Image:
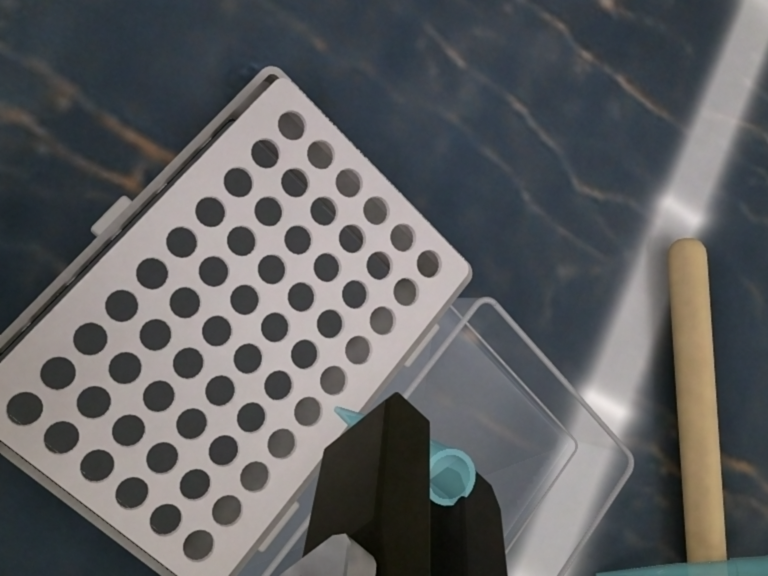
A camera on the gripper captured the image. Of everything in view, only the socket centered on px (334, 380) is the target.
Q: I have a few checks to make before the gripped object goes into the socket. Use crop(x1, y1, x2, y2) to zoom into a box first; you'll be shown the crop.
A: crop(260, 340, 380, 460)
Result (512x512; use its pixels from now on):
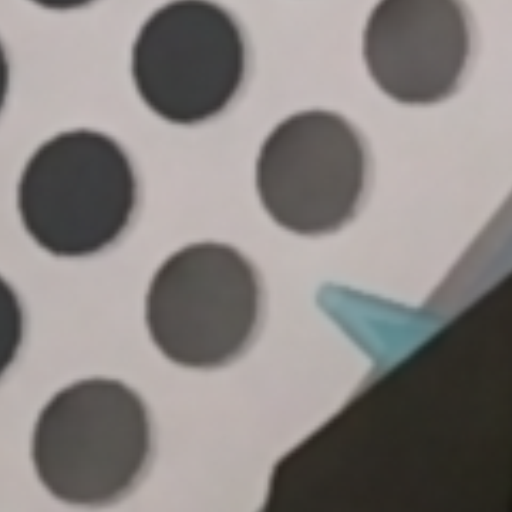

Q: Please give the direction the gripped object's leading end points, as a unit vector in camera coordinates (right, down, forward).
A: [-0.32, -0.02, 0.95]

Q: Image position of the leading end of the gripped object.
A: (328, 296)

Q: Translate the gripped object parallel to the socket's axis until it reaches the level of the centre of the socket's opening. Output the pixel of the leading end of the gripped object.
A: (249, 271)

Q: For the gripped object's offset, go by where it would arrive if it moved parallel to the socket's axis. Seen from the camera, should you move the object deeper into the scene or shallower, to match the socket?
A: Deeper

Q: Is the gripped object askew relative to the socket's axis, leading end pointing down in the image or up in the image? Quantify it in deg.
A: 3.8° up

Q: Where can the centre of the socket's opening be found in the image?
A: (316, 173)

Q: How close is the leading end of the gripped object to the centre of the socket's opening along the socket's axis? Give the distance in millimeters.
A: 14.4 mm

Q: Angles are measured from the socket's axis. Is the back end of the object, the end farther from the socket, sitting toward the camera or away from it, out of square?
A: Toward the camera

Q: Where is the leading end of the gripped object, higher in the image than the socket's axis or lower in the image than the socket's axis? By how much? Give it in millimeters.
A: 6.8 mm lower

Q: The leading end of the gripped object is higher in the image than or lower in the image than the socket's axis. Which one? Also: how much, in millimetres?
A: 6.8 mm lower

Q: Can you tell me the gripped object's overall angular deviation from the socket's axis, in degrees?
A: 4.8
